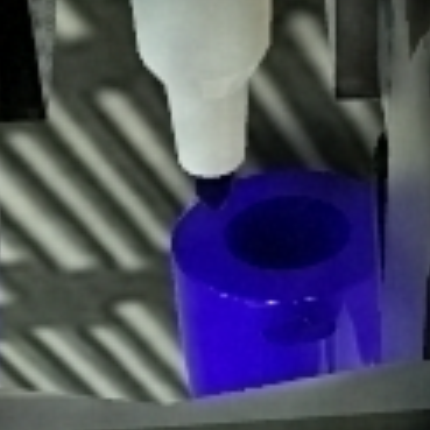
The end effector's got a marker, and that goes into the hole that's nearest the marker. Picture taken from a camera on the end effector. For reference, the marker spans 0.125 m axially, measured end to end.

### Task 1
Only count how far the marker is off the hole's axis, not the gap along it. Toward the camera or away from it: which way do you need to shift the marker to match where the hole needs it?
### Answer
Away
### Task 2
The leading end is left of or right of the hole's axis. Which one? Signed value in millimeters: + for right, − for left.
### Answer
-6.8
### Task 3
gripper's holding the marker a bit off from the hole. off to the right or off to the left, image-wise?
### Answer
to the left
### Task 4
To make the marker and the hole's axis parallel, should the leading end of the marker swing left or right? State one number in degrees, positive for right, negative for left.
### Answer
0
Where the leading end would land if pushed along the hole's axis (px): [217, 242]
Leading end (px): [215, 210]
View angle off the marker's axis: 39 degrees
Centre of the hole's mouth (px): [287, 233]
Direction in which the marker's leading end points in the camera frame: [0.00, 0.73, 0.68]
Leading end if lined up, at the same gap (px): [286, 201]
